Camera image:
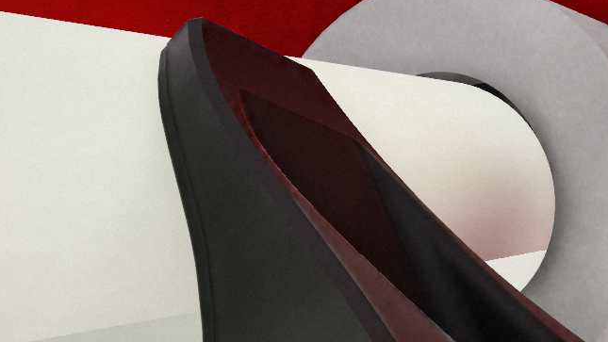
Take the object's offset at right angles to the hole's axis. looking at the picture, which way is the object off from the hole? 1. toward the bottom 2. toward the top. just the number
1
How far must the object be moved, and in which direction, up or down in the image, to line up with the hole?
1.9 mm up
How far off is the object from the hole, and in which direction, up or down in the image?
1.9 mm down
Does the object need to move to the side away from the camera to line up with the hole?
Yes
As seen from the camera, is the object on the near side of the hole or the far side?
near
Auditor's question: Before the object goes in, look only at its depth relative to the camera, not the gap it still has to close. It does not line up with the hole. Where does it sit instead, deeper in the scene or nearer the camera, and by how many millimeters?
Nearer the camera, 2.4 mm
